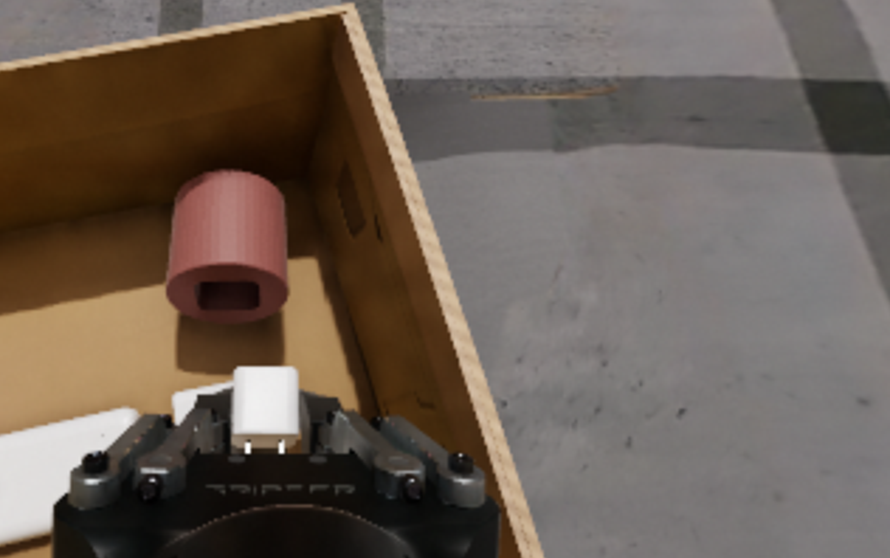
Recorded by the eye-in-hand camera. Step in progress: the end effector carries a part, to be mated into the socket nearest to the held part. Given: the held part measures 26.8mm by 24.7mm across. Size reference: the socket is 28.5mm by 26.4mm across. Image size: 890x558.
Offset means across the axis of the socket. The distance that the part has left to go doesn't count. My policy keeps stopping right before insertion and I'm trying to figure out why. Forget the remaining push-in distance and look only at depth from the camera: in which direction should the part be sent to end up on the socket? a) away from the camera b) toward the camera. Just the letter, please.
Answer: b
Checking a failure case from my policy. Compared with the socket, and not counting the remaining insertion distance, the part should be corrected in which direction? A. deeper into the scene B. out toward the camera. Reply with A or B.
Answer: B
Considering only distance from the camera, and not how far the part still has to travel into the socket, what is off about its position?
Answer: It is too far from the camera
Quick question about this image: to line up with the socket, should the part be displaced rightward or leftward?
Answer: It should be displaced leftward.
